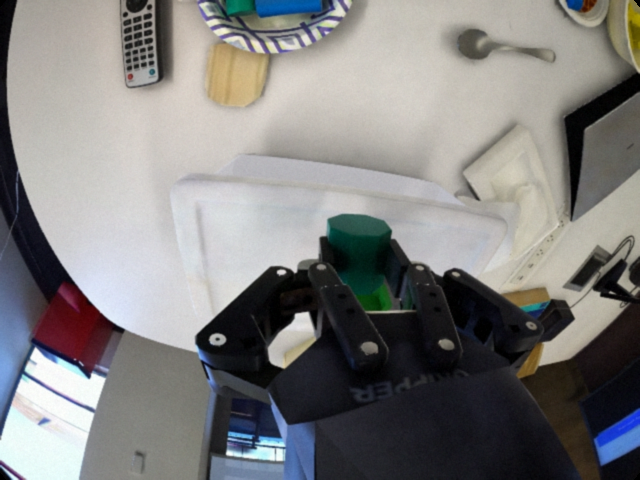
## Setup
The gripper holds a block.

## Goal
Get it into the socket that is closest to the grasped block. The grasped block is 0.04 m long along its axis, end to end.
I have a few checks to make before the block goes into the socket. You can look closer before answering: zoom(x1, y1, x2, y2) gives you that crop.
zoom(280, 210, 440, 370)
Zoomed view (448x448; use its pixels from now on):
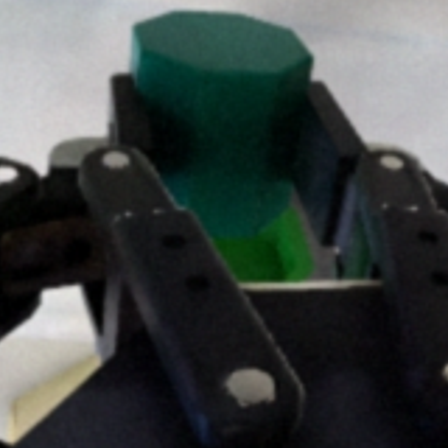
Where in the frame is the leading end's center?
(204, 194)
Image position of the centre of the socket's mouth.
(213, 246)
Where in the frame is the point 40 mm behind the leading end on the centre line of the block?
(222, 37)
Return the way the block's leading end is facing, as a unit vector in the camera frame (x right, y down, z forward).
[-0.05, 0.91, 0.41]
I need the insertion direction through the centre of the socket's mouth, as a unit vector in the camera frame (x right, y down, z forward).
[0.03, 0.78, 0.63]
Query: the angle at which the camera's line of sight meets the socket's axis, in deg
39.0°
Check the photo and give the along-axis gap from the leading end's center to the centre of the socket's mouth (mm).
14.6 mm
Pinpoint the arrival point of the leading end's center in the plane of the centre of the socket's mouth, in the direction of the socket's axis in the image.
(200, 233)
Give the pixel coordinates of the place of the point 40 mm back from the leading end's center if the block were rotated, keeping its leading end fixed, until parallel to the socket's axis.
(215, 61)
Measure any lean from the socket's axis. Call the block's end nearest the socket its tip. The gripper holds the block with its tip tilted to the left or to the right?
The tip is tilted to the left.
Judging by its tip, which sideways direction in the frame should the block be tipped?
Right
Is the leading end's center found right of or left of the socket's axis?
left
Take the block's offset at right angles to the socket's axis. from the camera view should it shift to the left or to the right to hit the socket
to the right
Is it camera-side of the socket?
No.
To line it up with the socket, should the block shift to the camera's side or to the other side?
the camera's side
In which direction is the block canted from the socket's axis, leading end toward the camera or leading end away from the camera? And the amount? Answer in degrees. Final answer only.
toward, 15.2°
